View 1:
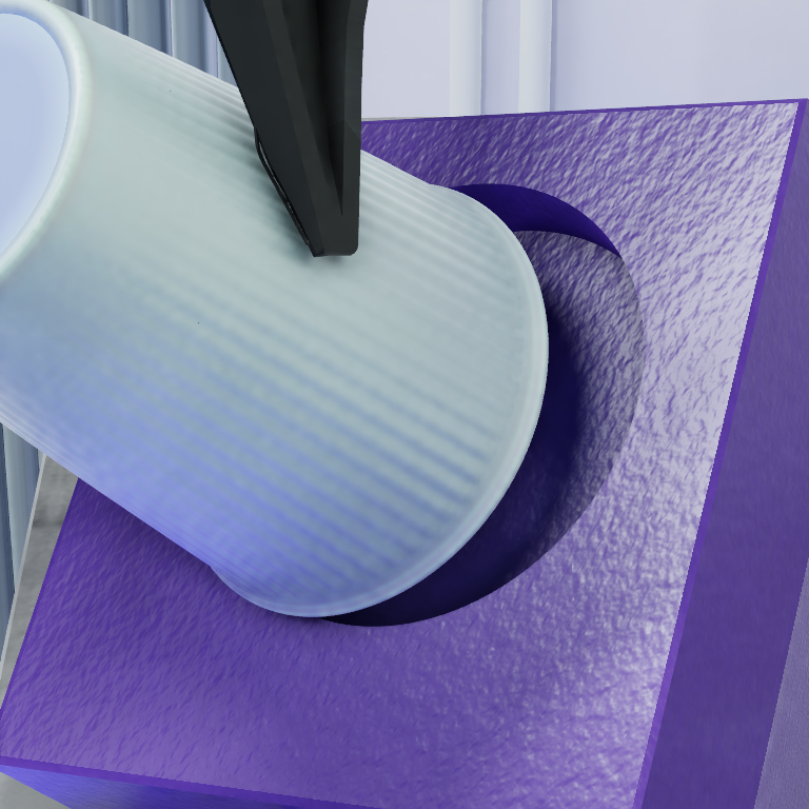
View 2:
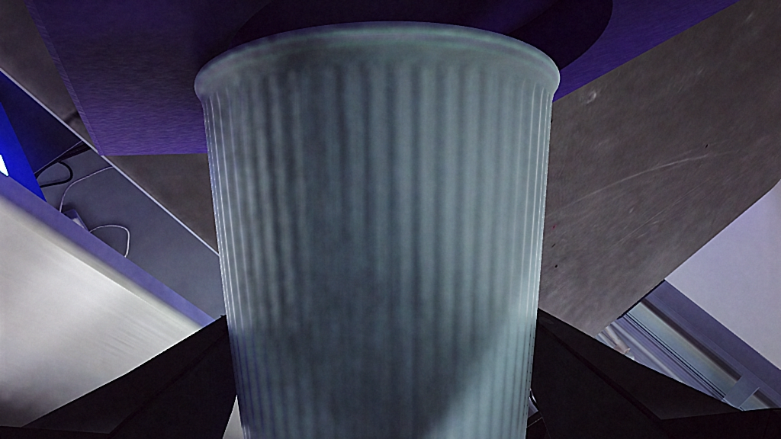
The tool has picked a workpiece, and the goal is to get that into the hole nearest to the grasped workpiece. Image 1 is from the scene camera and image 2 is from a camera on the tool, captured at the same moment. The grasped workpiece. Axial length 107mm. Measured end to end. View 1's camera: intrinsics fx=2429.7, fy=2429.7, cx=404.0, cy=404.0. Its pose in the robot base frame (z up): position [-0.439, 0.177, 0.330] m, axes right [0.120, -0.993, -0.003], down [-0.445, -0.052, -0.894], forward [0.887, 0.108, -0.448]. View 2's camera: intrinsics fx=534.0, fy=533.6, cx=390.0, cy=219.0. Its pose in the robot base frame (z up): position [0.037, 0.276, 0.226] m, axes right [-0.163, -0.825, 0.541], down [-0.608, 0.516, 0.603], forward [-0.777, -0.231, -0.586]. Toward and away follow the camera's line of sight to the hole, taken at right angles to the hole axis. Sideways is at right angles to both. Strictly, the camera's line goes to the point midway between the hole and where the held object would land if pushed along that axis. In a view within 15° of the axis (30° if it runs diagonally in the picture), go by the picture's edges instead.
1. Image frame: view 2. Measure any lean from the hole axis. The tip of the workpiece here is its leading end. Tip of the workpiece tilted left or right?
Right
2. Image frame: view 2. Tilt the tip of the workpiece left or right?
Left
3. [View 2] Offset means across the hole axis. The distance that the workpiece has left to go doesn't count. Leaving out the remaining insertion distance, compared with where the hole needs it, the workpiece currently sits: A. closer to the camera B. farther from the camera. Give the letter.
A
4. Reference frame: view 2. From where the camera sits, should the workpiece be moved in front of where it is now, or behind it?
behind
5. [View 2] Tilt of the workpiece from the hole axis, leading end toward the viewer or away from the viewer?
toward
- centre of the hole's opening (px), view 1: x=422, y=396
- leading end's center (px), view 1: x=358, y=397
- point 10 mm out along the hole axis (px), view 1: x=395, y=372
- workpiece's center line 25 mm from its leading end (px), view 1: x=274, y=348
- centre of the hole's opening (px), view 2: x=414, y=62
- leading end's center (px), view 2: x=376, y=91
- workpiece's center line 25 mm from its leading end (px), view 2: x=378, y=195
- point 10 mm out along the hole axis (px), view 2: x=420, y=102
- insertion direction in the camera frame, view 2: [-0.13, -0.99, 0.11]
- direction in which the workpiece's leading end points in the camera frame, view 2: [-0.02, -1.00, 0.05]
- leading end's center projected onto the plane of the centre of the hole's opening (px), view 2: x=373, y=67
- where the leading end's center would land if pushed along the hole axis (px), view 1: x=374, y=412
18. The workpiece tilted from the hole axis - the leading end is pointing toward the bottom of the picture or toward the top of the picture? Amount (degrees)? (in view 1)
up, 7 degrees
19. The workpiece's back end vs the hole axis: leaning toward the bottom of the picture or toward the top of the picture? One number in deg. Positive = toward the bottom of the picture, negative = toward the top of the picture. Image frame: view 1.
7
